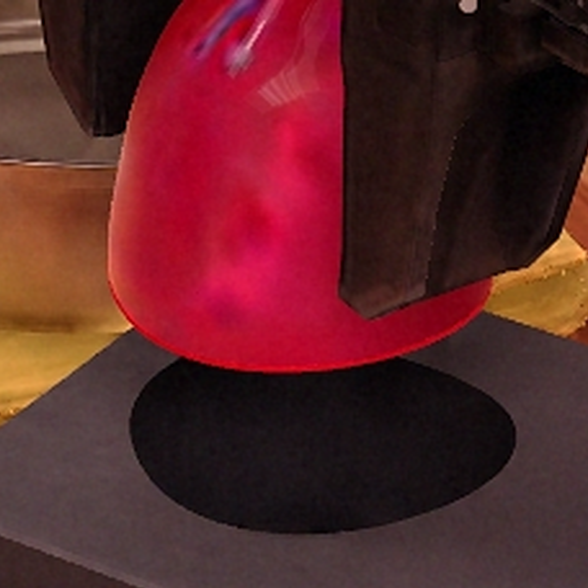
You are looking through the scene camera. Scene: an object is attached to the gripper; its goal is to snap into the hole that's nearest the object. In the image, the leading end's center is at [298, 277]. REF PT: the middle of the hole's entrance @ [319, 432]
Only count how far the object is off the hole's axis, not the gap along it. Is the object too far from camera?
Yes

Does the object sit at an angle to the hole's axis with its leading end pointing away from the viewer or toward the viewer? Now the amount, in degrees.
0°

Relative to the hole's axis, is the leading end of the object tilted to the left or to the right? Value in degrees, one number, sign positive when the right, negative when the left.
0
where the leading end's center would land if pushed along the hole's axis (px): [293, 413]
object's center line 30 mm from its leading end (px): [307, 36]
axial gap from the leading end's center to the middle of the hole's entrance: 18 mm
